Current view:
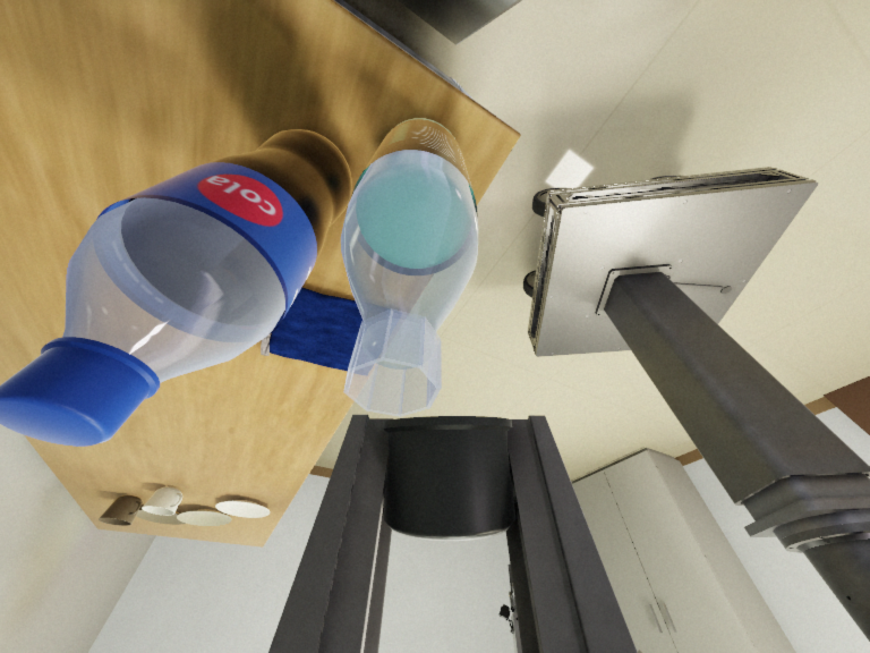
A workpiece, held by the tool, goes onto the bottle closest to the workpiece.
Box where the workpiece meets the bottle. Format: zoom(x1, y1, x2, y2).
zoom(320, 250, 680, 610)
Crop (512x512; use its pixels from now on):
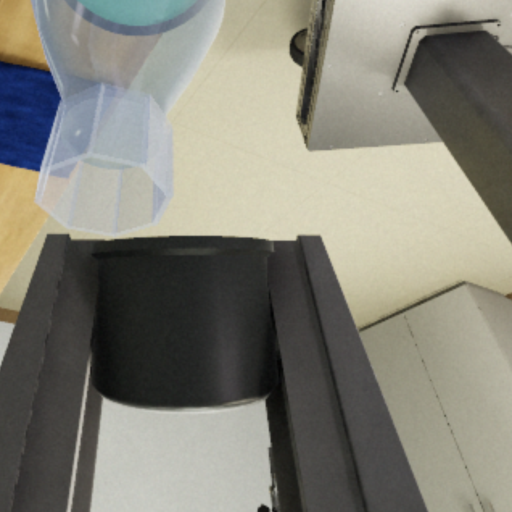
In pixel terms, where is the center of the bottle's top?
(102, 199)
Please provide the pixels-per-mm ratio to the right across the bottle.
4.5
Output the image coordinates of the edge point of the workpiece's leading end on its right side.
(269, 244)
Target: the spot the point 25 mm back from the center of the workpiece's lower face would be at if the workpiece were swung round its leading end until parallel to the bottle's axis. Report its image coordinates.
(185, 381)
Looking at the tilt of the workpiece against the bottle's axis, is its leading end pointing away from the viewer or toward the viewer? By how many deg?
Toward, 25°
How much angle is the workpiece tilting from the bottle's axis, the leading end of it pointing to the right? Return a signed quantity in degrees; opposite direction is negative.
-2
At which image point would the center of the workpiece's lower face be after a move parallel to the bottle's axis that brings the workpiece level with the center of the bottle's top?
(179, 206)
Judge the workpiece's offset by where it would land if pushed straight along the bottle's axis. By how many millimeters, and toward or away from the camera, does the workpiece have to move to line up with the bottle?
1.5 mm toward the camera.
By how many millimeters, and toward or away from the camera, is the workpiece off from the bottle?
1.5 mm away from the camera.
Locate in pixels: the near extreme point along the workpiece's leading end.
(193, 235)
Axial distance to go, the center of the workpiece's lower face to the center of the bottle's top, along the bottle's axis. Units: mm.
9.5 mm
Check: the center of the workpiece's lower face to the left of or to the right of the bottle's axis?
Right
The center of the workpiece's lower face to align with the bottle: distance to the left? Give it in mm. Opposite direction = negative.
17.6
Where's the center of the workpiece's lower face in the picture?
(181, 244)
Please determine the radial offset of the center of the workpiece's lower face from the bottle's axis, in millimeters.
17.7 mm
